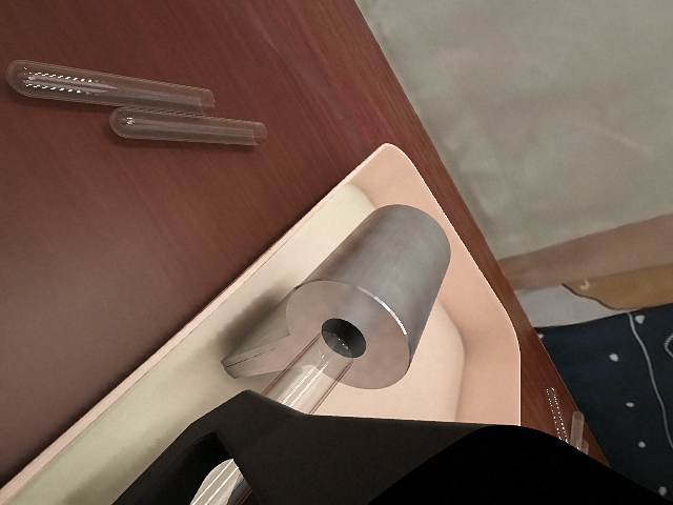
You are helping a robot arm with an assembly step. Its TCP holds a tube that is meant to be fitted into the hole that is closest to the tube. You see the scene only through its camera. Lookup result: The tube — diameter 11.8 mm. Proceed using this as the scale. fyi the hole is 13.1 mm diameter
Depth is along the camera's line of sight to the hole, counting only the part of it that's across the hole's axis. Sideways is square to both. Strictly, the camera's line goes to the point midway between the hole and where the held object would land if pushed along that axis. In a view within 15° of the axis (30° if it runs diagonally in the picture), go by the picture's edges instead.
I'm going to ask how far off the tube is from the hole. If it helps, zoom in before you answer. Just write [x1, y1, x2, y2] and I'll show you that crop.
[280, 290, 410, 420]
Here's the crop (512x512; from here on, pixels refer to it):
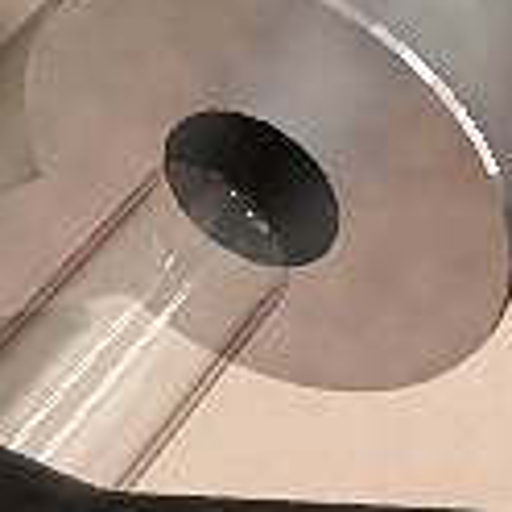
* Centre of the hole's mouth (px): (249, 190)
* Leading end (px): (215, 235)
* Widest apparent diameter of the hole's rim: 198 px
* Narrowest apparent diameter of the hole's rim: 129 px
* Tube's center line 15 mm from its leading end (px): (72, 399)
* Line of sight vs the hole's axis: 50°
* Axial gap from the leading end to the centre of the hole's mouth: 2.8 mm
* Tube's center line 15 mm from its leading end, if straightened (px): (101, 410)
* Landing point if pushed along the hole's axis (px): (233, 207)
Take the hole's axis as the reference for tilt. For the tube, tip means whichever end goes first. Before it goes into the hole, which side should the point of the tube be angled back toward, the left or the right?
It should be angled back toward the left.
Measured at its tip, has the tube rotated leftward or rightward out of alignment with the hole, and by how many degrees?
Rightward, 7°
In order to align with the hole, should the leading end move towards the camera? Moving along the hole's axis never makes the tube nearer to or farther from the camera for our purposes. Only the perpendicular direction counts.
Yes
